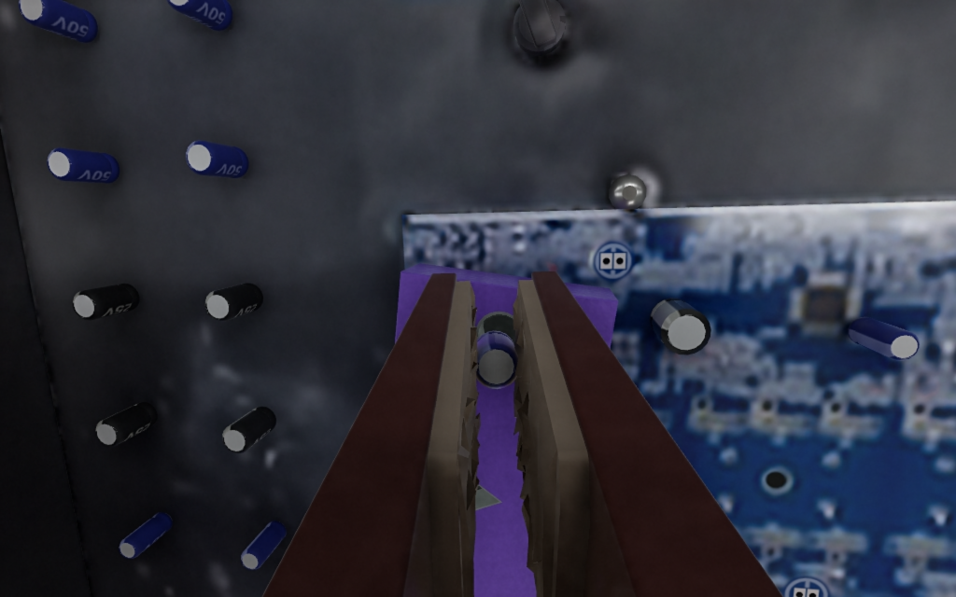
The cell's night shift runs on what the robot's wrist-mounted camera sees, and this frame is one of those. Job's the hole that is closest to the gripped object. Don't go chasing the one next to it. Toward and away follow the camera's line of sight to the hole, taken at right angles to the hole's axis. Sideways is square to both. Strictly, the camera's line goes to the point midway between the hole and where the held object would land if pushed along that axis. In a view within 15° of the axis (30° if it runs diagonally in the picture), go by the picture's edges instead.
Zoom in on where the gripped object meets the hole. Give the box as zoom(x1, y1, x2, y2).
zoom(440, 290, 540, 390)
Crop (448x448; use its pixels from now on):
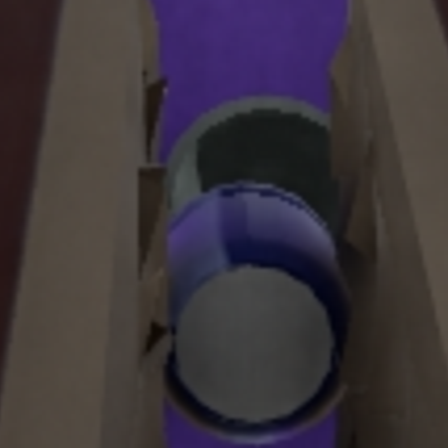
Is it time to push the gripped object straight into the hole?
Not yet. Swing the gripped object's back end 5 degrees left and 8 degrees to the far side, pivoting on its leading end. Then guide it straight in.
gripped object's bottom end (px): (246, 270)
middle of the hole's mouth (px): (269, 204)
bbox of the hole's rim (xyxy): [172, 109, 367, 298]
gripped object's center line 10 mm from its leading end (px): (253, 337)
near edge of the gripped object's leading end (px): (279, 185)
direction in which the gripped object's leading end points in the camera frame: [0.01, -0.09, 1.00]
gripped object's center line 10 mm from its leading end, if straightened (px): (207, 366)
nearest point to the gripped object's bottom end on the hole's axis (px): (242, 270)
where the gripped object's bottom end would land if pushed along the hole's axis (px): (272, 205)
